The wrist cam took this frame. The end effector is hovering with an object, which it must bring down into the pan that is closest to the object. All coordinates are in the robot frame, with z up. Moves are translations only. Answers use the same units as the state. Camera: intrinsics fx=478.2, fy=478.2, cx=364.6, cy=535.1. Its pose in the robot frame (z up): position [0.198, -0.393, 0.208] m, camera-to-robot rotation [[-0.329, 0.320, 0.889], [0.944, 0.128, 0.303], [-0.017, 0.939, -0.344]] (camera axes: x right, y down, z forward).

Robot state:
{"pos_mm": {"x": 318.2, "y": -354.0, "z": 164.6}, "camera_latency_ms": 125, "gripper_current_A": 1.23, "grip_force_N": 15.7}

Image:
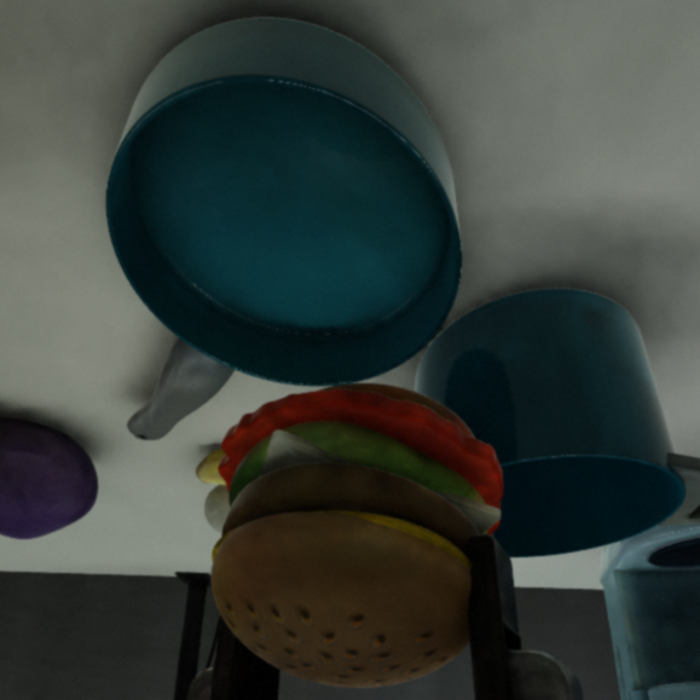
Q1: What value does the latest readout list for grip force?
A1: 15.7 N

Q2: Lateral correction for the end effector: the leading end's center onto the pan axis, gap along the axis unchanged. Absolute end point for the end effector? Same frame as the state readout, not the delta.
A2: {"x": 321.2, "y": -383.4, "z": 164.6}

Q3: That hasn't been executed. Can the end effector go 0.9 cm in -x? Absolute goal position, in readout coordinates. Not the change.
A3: {"x": 309.2, "y": -354.0, "z": 164.6}
